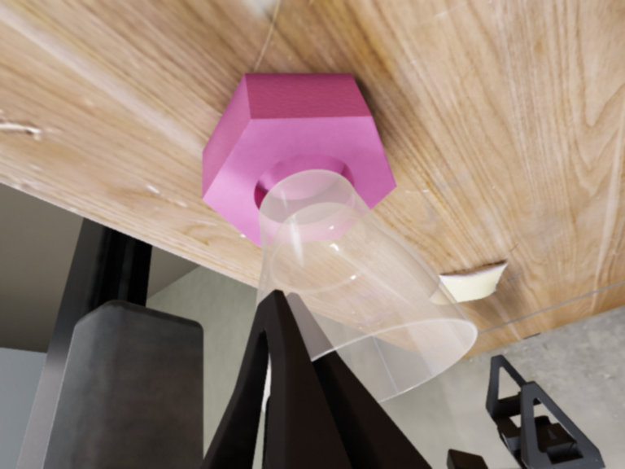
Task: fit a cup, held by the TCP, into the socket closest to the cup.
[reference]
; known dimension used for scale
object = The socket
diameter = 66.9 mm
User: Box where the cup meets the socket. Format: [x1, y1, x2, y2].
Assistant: [90, 0, 440, 350]
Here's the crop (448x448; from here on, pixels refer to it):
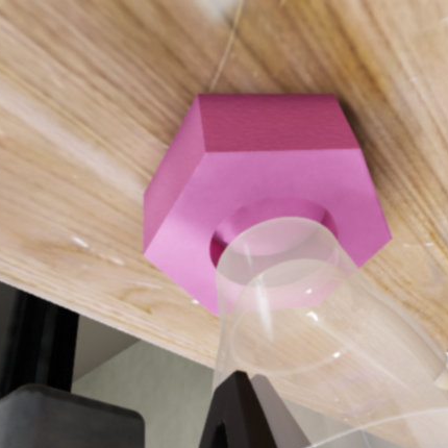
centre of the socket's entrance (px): (274, 247)
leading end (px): (277, 265)
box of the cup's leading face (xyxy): [216, 214, 335, 306]
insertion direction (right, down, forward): [-0.19, -0.79, 0.58]
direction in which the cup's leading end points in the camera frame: [-0.27, -0.72, 0.64]
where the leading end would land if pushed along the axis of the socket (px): (271, 240)
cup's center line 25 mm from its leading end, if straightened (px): (287, 306)
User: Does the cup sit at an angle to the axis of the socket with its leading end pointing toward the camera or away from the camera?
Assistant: away
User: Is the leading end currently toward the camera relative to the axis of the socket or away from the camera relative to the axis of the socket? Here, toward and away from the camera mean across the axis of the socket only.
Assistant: toward
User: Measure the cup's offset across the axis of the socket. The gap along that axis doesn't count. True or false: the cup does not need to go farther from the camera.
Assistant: False
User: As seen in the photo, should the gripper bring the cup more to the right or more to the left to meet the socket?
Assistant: It should bring it more to the right.
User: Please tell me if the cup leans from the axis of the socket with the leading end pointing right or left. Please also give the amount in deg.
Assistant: 6° left
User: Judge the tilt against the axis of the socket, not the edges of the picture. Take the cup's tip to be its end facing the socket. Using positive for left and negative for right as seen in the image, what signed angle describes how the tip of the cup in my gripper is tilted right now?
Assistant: 6°
